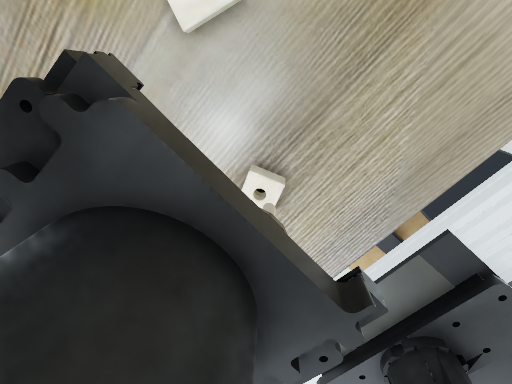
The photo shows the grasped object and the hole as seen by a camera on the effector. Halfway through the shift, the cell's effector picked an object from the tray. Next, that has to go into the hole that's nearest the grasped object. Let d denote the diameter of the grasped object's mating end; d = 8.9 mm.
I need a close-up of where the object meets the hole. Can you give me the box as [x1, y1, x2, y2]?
[220, 150, 320, 250]
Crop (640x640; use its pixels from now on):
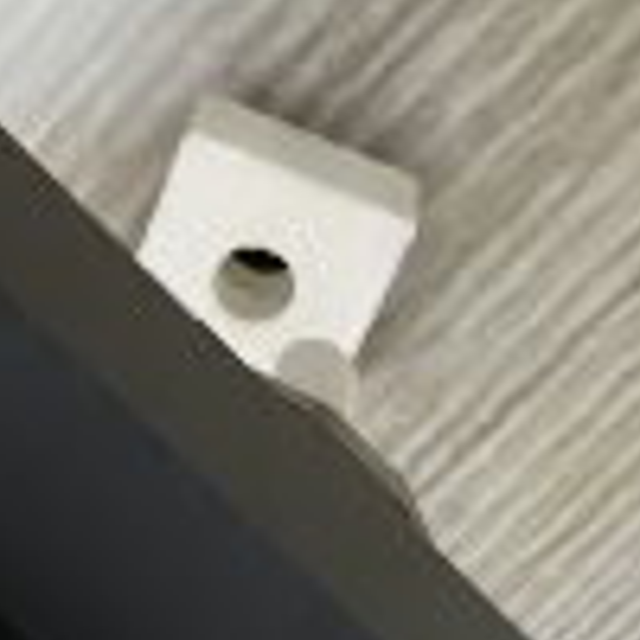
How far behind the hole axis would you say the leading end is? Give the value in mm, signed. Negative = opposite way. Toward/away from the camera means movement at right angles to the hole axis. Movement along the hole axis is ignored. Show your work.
Leading end at (313, 373), hole at (253, 285)
Gap along the axis ≈ 23.9 mm
Pushed straight in, it lands at (329, 284)
Its miss has a component of 18.0 px toward the viewer
Scale that way ≈ 7.77 px/mm
Offset = 18.0 / 7.77 = 2.3 mm
So: -2.3
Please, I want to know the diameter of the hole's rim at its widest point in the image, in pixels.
83
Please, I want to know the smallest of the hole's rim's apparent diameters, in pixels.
75
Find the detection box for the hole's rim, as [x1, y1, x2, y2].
[213, 247, 294, 323]
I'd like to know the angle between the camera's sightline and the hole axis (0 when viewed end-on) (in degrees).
24
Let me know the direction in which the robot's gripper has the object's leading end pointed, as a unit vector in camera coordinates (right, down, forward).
[0.08, -0.36, 0.93]
